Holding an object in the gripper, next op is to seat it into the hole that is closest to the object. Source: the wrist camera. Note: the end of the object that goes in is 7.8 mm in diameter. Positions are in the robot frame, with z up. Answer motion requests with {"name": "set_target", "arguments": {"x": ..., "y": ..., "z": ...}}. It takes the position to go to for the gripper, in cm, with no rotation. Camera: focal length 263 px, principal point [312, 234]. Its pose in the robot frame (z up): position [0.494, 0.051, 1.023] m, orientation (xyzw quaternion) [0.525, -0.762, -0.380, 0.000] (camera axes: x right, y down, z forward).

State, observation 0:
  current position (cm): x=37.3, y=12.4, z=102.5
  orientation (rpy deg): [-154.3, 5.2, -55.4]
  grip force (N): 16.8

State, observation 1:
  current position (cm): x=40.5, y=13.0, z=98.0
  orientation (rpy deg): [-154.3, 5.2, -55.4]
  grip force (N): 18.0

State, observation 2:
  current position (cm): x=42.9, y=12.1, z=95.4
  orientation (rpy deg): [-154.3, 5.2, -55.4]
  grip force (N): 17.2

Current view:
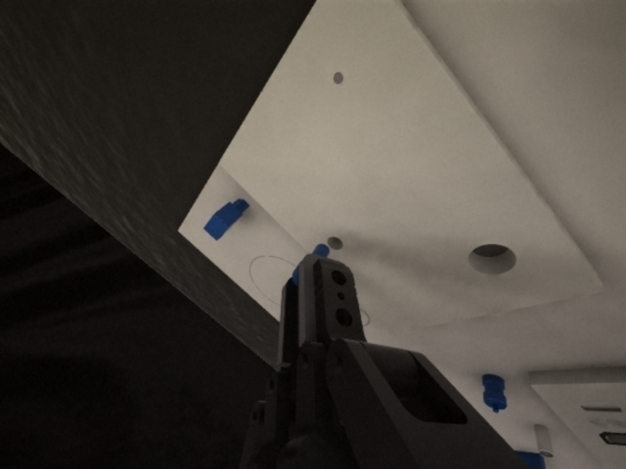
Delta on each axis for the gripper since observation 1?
x=2.4, y=-0.9, z=-2.6

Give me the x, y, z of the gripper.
x=42.9, y=12.1, z=95.4

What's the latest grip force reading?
17.2 N

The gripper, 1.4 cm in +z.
{"name": "set_target", "arguments": {"x": 42.9, "y": 12.1, "z": 96.8}}

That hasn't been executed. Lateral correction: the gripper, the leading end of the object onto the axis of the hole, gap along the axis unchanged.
{"name": "set_target", "arguments": {"x": 42.6, "y": 11.9, "z": 95.4}}
